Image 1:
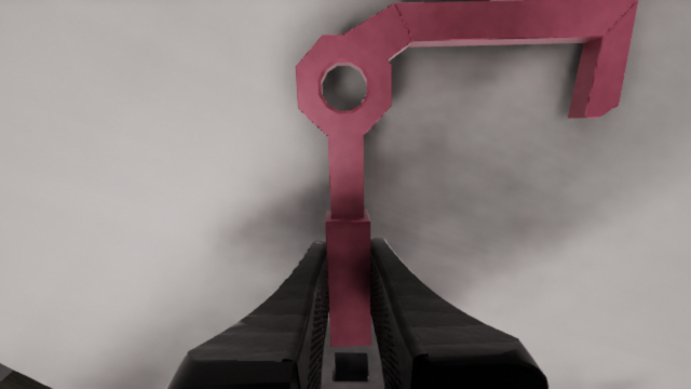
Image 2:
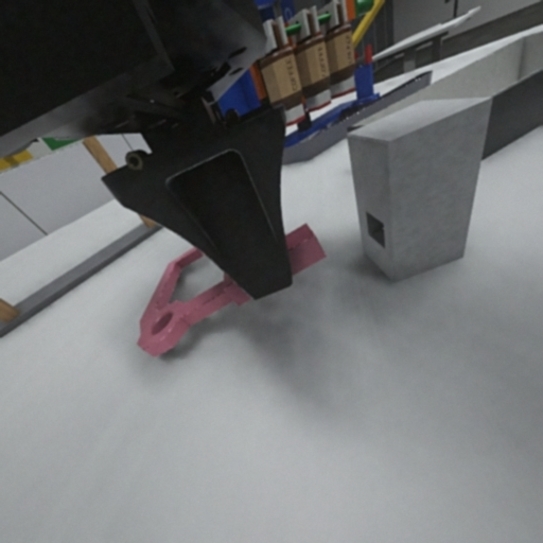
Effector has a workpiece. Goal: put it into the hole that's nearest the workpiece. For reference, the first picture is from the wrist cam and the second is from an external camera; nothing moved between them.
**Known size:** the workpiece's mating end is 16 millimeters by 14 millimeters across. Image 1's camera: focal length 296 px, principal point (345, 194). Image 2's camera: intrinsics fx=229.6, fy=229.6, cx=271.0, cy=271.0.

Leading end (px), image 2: (316, 239)
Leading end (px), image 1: (350, 334)
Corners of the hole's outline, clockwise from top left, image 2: (365, 210), (383, 223), (385, 249), (368, 234)
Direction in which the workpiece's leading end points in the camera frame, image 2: [0.85, -0.49, -0.17]
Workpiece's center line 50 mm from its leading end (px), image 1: (347, 220)

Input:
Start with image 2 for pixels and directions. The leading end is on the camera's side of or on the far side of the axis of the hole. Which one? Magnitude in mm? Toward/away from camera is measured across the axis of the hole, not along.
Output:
Camera's side, 3.7 mm

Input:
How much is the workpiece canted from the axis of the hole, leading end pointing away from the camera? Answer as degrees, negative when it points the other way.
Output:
-5.3
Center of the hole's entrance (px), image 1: (350, 366)
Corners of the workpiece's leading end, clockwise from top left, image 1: (331, 324), (368, 322), (371, 346), (330, 347)
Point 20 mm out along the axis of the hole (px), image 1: (349, 336)

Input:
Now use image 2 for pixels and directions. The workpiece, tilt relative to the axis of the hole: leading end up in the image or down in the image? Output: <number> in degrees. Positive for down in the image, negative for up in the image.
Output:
-8.3

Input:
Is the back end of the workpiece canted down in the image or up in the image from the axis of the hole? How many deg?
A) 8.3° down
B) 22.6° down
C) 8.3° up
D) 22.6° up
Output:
A
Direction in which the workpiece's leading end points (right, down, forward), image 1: [0.03, 0.97, 0.24]
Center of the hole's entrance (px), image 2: (375, 229)
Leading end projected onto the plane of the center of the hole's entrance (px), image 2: (373, 216)
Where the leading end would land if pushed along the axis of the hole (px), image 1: (351, 381)

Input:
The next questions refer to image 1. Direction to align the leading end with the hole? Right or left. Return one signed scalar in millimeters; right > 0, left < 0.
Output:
-0.3
